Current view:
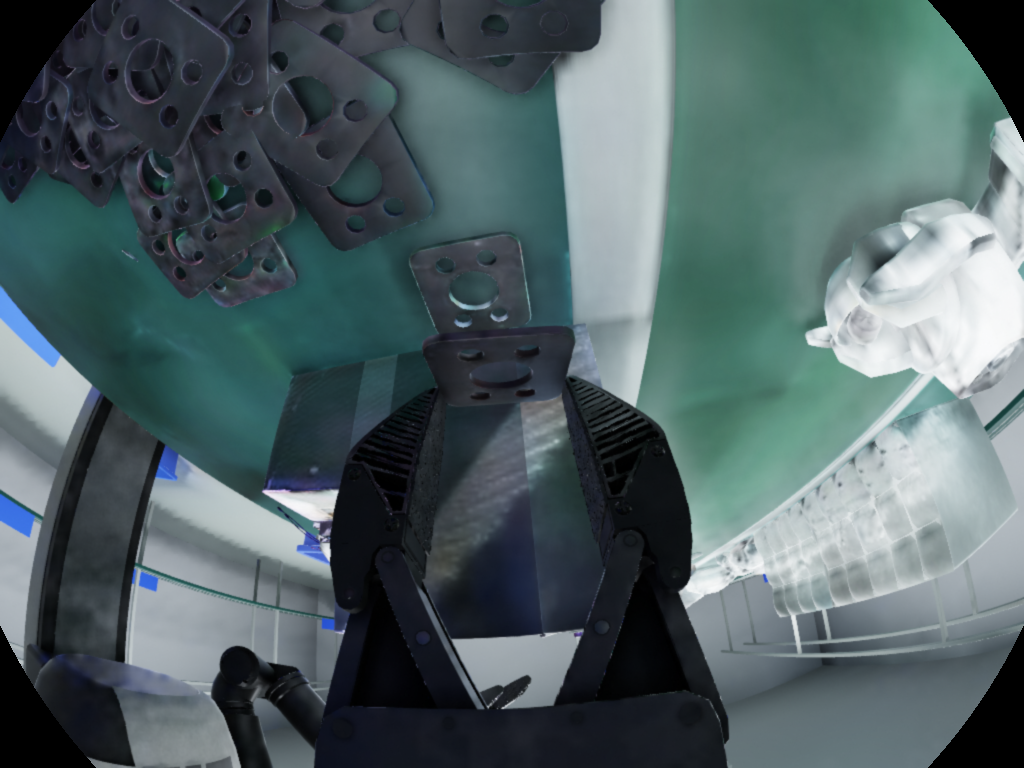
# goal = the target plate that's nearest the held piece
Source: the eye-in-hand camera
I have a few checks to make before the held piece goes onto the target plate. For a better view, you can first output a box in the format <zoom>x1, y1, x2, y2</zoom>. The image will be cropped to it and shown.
<zoom>330, 140, 680, 490</zoom>
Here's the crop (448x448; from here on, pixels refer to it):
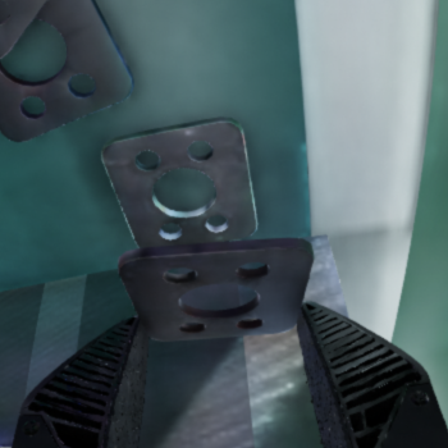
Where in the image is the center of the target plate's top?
(184, 194)
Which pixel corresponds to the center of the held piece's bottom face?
(218, 293)
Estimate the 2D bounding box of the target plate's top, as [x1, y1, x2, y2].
[94, 117, 260, 256]
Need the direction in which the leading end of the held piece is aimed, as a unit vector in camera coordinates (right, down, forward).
[-0.07, -0.91, 0.40]
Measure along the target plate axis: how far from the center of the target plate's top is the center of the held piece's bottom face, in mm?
54.0 mm
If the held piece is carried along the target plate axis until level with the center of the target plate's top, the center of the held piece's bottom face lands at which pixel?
(210, 181)
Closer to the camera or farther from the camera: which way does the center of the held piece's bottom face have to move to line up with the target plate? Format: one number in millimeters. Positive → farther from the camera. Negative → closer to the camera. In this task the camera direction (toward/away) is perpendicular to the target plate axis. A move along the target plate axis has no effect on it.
5.7
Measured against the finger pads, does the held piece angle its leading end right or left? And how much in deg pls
Unclear from this view: probably between 14.0° left and 16.0° right. A closer look or another angle would help.
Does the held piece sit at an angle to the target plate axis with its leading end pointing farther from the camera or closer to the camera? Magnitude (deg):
Closer, 12.6°
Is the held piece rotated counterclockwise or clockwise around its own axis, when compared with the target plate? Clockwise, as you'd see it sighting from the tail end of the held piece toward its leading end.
Clockwise
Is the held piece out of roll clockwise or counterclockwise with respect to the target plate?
Clockwise
